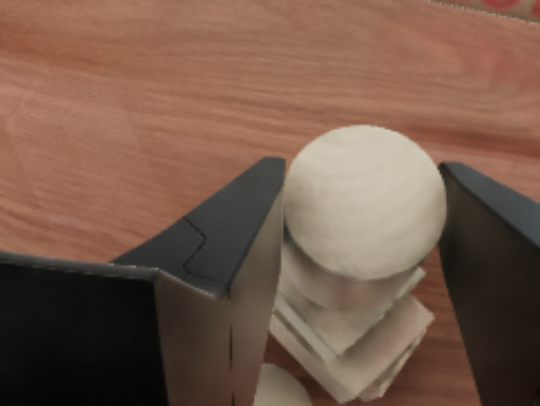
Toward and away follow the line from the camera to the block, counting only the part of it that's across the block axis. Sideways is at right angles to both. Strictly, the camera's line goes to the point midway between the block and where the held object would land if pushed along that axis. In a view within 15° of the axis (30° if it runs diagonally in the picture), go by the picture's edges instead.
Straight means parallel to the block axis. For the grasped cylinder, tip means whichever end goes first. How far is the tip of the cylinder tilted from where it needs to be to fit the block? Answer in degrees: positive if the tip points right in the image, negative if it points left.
+2°
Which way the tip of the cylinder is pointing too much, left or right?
It points too much to the right.
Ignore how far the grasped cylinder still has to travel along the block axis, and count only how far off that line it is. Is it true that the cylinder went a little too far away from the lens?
Yes
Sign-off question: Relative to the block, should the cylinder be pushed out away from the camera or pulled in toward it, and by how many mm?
In toward the camera, 2.6 mm
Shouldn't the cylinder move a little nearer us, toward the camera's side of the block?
Yes
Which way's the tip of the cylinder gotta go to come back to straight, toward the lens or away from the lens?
Toward
